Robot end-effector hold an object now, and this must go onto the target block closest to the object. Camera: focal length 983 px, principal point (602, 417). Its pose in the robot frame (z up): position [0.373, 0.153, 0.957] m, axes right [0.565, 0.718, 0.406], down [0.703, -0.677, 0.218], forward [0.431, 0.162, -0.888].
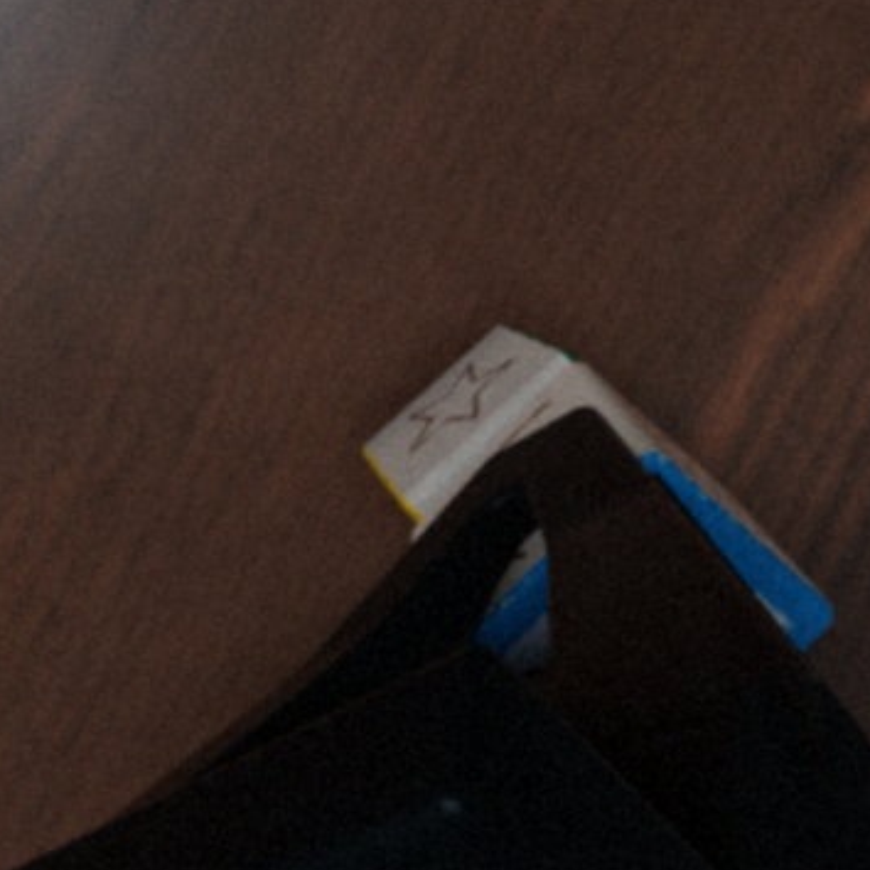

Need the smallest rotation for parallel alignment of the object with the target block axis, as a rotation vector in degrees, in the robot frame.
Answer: [-11, 0, 0]
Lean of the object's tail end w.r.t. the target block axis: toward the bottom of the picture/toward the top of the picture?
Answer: Down
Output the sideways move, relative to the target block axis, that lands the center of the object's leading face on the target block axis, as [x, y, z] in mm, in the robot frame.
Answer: [2.6, -0.1, 0.0]
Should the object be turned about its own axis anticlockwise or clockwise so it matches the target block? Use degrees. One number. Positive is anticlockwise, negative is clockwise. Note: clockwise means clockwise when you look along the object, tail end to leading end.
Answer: -9
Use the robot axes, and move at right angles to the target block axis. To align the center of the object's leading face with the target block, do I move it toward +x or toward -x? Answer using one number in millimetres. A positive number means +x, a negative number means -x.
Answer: 2.6
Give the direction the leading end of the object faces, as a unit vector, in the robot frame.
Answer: [0.00, 0.19, -0.98]
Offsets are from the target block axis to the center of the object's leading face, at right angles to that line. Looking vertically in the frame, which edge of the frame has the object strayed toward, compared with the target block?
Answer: The top edge
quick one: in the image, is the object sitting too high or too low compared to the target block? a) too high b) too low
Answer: a
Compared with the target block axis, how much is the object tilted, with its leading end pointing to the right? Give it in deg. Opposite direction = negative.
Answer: 9
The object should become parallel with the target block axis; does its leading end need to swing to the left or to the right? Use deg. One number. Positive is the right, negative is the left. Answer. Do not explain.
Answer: -9
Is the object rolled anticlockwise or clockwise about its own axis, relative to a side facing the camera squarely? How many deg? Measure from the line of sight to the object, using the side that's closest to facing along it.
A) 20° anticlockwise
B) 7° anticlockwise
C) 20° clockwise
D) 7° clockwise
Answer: A
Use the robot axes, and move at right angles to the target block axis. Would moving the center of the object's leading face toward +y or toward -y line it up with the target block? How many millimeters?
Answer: -y, 0.1 mm
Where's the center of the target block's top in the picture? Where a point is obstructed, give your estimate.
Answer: (554, 502)
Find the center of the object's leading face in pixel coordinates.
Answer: (575, 515)
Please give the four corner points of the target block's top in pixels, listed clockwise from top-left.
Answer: (400, 506), (571, 349), (689, 498), (538, 647)
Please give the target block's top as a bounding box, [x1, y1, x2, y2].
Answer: [400, 349, 689, 647]
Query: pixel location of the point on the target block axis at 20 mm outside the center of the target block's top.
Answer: (614, 551)
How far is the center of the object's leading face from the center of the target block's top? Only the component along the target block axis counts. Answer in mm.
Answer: 11.5 mm
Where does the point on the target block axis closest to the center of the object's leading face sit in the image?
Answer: (586, 529)
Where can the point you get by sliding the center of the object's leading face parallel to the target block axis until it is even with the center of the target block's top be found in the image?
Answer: (543, 489)
